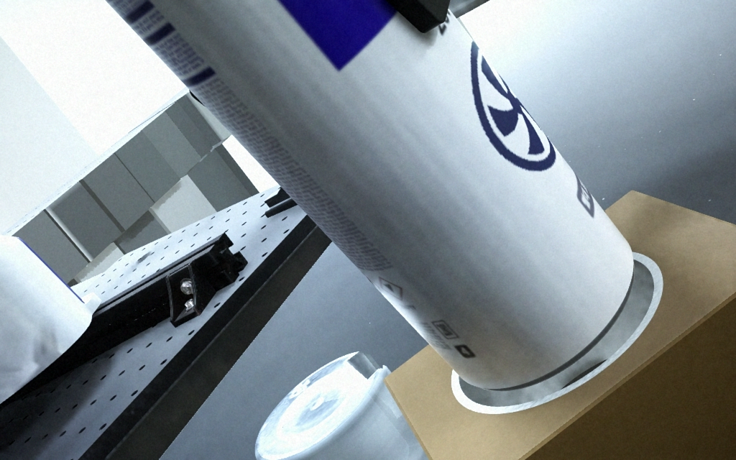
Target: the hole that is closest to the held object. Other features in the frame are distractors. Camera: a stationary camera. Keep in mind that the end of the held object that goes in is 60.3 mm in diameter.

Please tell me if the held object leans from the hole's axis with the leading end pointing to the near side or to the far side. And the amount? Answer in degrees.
Far side, 6°
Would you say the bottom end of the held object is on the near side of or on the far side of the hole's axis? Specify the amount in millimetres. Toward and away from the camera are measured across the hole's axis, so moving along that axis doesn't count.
Far side, 0.8 mm
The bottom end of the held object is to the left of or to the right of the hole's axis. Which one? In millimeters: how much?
Right, 0.8 mm
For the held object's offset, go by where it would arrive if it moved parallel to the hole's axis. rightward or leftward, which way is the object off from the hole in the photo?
rightward
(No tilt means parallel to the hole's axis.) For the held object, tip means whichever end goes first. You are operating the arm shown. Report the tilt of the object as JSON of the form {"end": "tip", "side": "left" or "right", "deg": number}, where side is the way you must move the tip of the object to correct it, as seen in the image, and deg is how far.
{"end": "tip", "side": "left", "deg": 5}
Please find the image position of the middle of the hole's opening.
(551, 327)
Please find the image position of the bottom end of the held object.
(543, 310)
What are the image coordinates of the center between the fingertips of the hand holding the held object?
(302, 77)
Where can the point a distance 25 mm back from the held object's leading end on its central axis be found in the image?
(492, 250)
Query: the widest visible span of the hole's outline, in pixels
223 px
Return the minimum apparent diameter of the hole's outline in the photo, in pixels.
105 px
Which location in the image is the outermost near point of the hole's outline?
(585, 375)
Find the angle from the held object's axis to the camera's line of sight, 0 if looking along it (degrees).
57°
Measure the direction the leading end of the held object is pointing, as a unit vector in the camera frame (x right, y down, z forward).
[0.63, 0.69, 0.37]
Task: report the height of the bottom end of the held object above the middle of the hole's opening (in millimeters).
5.6 mm
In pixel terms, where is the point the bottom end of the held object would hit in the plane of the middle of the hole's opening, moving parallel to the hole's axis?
(553, 324)
